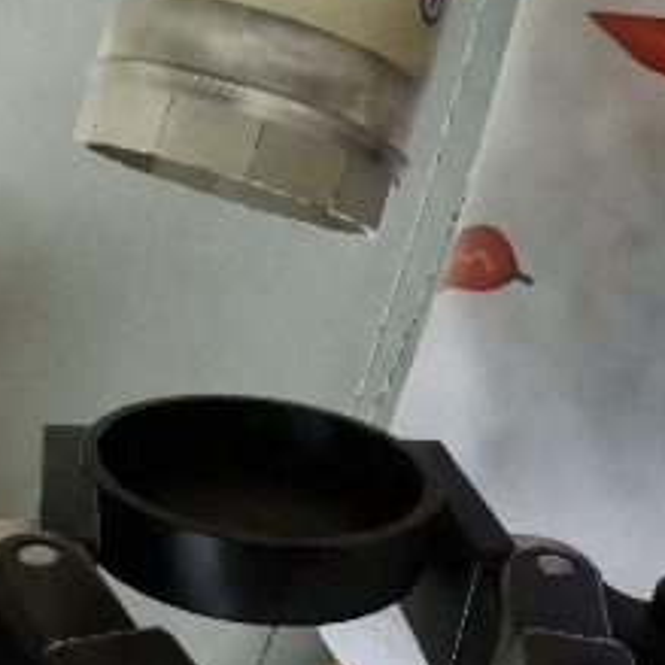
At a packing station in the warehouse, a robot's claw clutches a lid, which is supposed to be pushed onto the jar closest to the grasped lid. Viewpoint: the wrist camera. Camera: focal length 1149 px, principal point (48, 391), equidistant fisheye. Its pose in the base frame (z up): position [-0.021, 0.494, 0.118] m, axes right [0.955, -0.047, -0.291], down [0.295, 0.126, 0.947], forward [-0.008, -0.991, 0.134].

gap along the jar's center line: 33.6 mm

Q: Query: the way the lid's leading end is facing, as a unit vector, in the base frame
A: [-0.22, 0.23, -0.95]

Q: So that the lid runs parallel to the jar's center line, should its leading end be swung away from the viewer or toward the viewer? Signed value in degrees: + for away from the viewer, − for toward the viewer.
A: 15
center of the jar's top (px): (227, 189)

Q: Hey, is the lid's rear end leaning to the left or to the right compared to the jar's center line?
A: right

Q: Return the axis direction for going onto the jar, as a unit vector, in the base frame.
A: [0.00, 0.00, -1.00]

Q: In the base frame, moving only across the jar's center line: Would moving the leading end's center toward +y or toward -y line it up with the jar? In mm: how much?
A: Hard to tell from this view: somewhere between 10.0 mm -y and 6.0 mm +y. I'd look again from closer, or from another side.
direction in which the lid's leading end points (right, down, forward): [0.06, -0.93, -0.35]
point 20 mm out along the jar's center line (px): (183, 328)

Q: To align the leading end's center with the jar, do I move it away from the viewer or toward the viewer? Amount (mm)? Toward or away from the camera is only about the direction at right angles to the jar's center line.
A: Unclear from this view: somewhere between 11.0 mm toward and 8.0 mm away. I'd look again from closer, or from another side.
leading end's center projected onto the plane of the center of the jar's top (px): (338, 224)
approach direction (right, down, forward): [0.29, -0.95, -0.13]
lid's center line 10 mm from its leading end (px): (253, 524)
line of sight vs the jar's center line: 85 degrees
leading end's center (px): (262, 459)
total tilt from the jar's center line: 18 degrees
